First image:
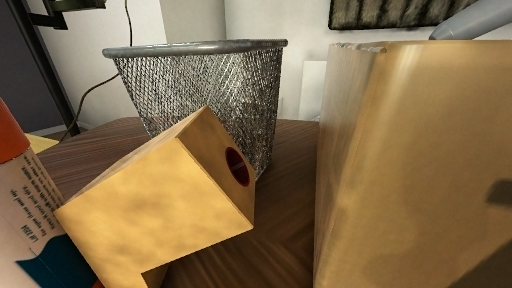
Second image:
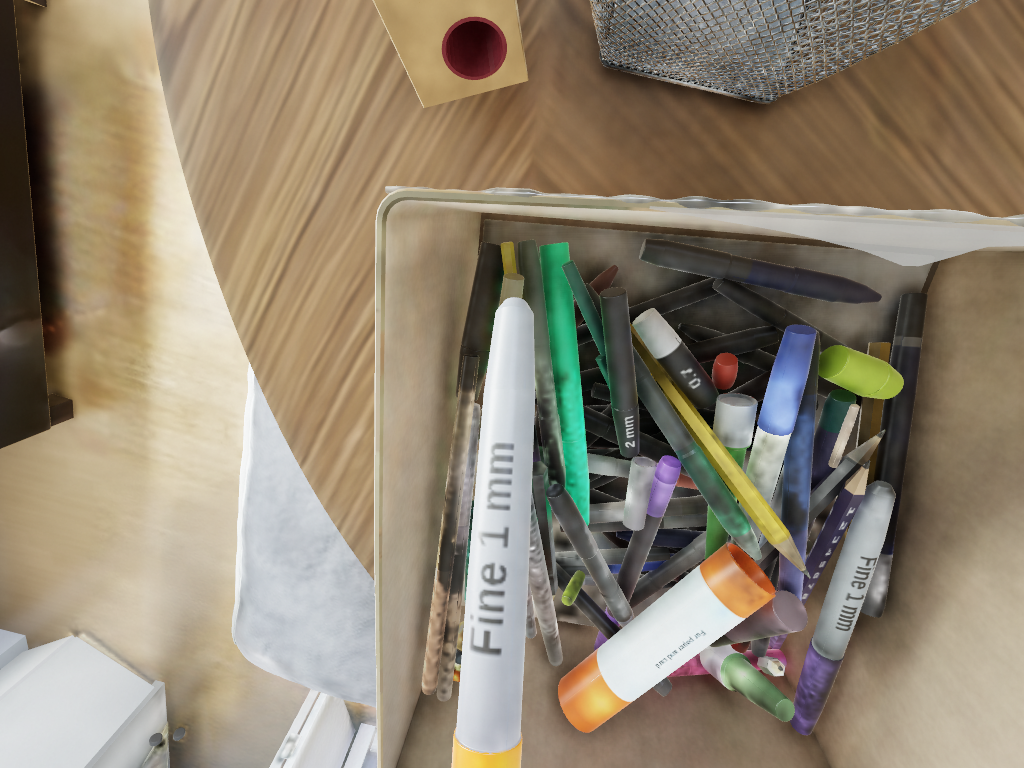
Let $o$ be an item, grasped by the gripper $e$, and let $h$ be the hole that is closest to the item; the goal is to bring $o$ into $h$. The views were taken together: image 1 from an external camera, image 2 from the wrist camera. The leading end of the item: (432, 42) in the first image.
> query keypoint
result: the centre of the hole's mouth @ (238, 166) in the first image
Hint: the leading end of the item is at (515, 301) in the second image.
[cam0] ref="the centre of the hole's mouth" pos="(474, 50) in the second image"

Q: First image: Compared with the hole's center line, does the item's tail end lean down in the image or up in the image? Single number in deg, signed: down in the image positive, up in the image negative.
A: 1

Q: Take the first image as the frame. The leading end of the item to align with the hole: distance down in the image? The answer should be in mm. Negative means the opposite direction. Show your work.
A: Leading end at (432, 42), hole at (238, 166)
Gap along the axis ≈ 79.9 mm
Pushed straight in, it lands at (231, 150)
Its miss has a component of 16.9 px up in the image
Scale that way ≈ 2.33 px/mm
Offset = 16.9 / 2.33 = 7.3 mm
Final answer: 7.3

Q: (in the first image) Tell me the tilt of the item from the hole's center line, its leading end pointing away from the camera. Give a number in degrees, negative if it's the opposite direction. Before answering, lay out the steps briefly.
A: If it were straight, the item would be seen about 123° from end-on
It's seen about 113° from end-on
Its tail end leans 123 - 113 = 10° towards the camera, so its leading end points away from the camera
Final answer: 10

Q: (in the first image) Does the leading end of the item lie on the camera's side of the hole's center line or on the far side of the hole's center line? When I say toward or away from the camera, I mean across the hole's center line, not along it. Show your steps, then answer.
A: The first image: leading end at (432, 42), hole at (238, 166)
The second image: leading end at (515, 301), hole at (474, 50)
Let g be the gap along the axis, d the offset away from the first image's camera, and s the offset downward in the first image
s ≈ -7.3 mm
In the first image it looks 74.3 mm out along the axis: 0.93 g + 0.38 d + 0.02 s = 74.3
In the second image it looks 2.7 mm across the axis (right is positive): 0.97 d - 0.25 s = 2.7
Solving: g = 79.7 mm, d = 0.9 mm
Final answer: Far side
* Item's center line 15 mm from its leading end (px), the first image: (493, 11)
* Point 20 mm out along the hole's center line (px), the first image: (279, 145)
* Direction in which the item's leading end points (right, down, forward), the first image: [-0.82, 0.40, 0.41]
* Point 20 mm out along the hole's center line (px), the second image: (481, 109)
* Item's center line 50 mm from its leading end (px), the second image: (501, 530)
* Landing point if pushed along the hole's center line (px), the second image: (481, 25)

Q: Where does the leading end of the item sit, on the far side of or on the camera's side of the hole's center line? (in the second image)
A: Camera's side

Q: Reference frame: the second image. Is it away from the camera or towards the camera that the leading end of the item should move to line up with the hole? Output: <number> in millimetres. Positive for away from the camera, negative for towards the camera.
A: 6.8
